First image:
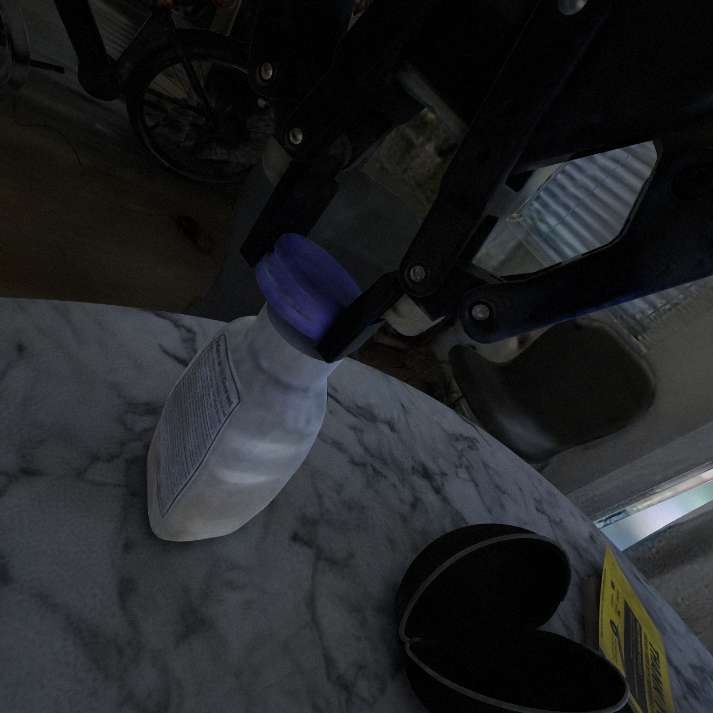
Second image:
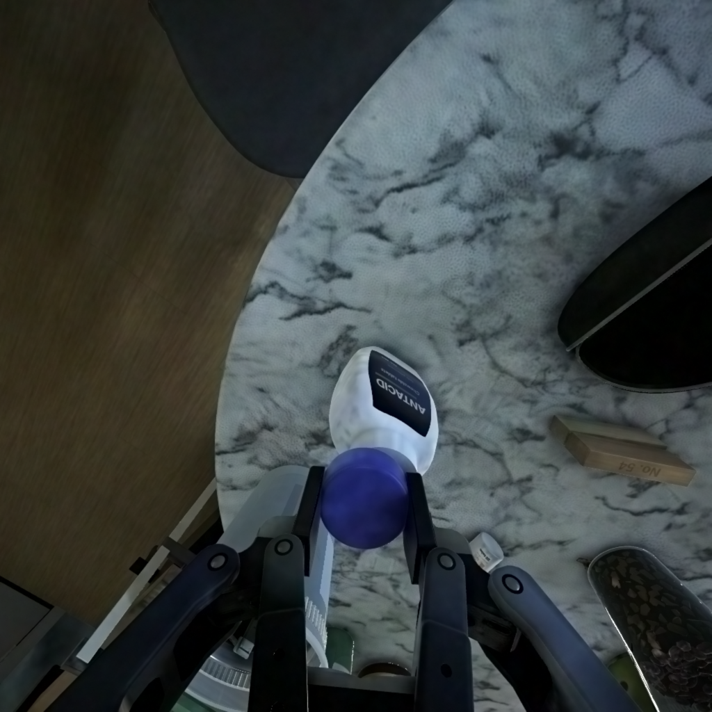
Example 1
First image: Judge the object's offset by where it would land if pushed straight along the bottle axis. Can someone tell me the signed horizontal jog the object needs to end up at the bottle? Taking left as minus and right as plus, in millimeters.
+7.4 mm
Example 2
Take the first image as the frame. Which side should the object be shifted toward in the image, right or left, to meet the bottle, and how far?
Right, 7.4 mm
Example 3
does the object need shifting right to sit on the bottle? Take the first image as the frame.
yes
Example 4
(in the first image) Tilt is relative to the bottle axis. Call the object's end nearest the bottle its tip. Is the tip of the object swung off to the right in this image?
No.
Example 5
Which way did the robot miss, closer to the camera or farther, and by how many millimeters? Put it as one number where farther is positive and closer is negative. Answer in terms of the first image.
+1.1 mm
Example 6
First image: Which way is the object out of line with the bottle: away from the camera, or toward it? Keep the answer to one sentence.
It is out of line away from the camera.
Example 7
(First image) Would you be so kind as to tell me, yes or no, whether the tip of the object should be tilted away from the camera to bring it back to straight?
Yes
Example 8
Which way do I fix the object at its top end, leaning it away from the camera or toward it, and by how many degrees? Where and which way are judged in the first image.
Toward the camera, 8.4°
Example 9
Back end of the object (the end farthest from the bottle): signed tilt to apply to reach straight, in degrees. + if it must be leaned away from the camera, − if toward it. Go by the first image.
-8.4°
